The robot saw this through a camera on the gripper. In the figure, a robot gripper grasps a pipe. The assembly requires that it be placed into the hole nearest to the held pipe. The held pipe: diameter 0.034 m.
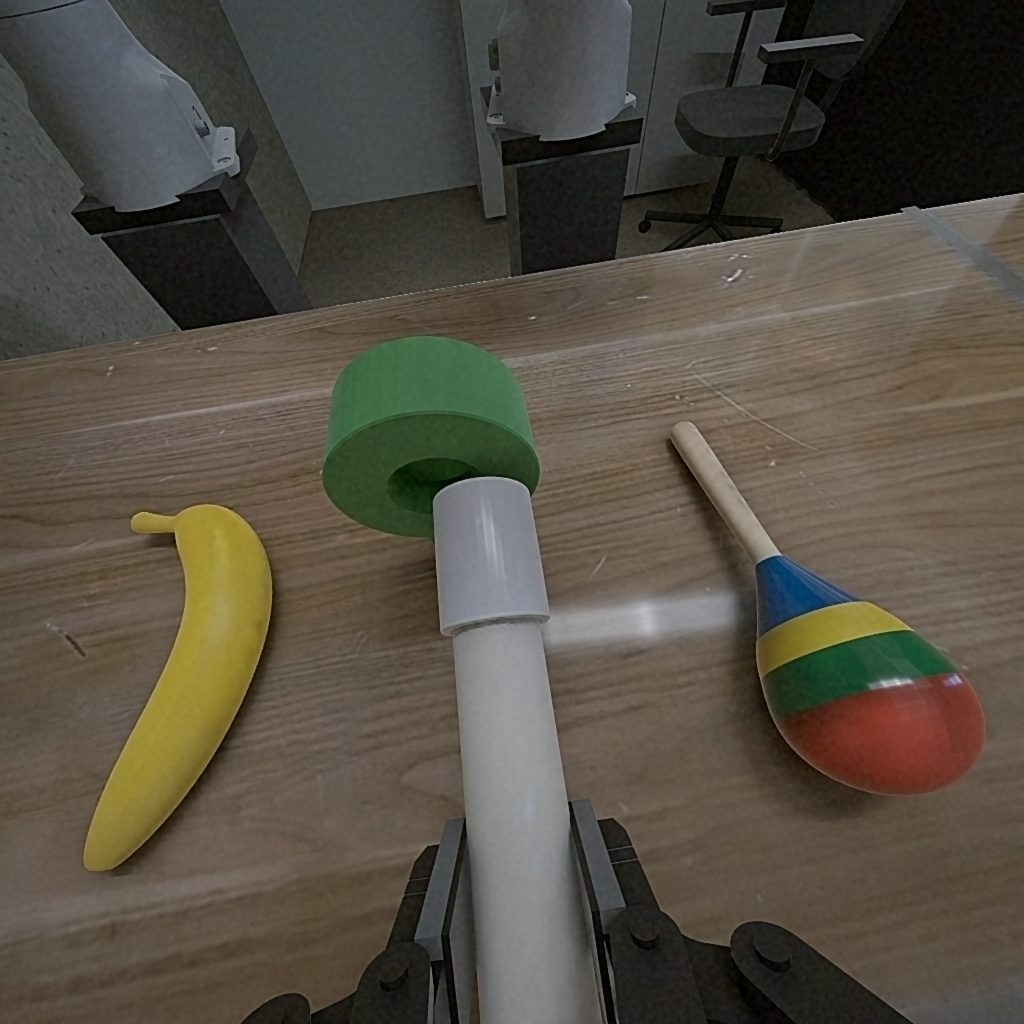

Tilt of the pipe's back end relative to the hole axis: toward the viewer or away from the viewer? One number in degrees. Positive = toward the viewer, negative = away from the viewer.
-7.2

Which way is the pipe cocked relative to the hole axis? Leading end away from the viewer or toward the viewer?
Toward
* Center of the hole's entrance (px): (437, 488)
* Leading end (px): (481, 499)
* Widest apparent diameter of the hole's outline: 99 px
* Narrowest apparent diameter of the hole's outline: 56 px
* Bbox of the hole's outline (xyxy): [386, 457, 485, 514]
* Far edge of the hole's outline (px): (441, 513)
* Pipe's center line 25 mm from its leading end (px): (489, 568)
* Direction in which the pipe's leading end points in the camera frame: [-0.13, -0.91, 0.40]
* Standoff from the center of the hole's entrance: 0.68 cm
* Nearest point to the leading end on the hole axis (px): (438, 504)
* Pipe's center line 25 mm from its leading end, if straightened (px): (490, 564)
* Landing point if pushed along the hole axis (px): (479, 484)
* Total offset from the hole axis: 1.52 cm
